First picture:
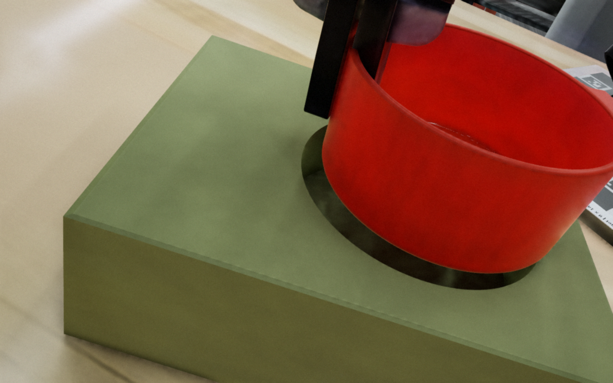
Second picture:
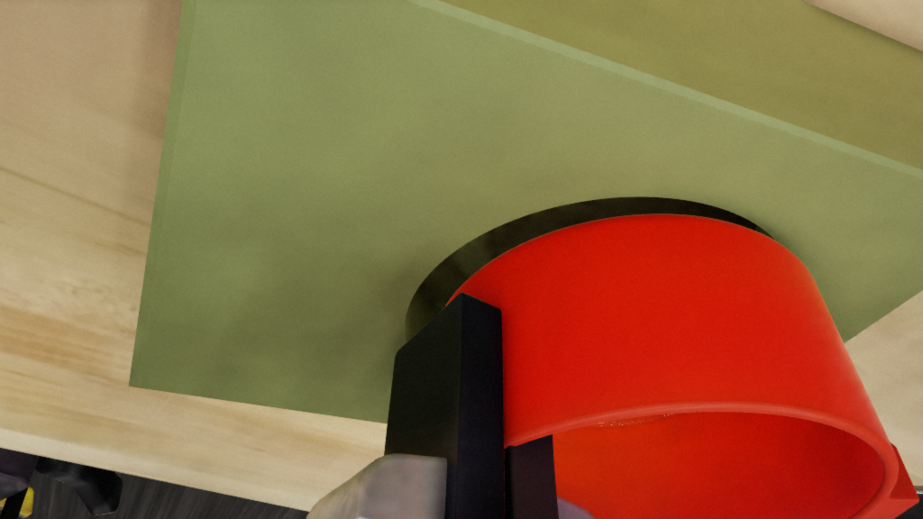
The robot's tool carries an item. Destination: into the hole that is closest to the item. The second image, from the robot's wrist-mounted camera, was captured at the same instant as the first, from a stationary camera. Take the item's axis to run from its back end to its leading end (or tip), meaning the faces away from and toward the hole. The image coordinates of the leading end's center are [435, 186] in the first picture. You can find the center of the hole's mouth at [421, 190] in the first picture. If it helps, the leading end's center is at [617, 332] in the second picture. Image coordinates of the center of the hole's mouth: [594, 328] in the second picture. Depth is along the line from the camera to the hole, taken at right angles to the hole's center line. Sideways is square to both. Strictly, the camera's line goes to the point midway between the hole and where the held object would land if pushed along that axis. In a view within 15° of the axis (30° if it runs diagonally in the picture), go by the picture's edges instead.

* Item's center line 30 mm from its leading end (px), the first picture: [480, 98]
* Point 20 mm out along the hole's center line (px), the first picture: [451, 134]
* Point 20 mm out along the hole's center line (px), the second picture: [612, 424]
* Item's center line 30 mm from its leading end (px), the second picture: [645, 484]
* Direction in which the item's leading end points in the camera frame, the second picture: [-0.02, -0.77, 0.63]
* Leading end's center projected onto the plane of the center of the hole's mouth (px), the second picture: [616, 326]
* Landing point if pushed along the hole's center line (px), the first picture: [433, 189]
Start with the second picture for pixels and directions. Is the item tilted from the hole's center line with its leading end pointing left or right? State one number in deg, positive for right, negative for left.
1
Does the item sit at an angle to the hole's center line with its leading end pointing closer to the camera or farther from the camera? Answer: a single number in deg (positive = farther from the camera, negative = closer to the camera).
1
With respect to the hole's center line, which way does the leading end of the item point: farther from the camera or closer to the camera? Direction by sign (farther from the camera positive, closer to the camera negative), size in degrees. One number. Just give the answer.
1
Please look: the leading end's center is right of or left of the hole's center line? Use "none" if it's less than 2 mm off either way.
Right
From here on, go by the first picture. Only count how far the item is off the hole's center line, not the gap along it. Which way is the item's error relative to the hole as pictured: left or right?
Right
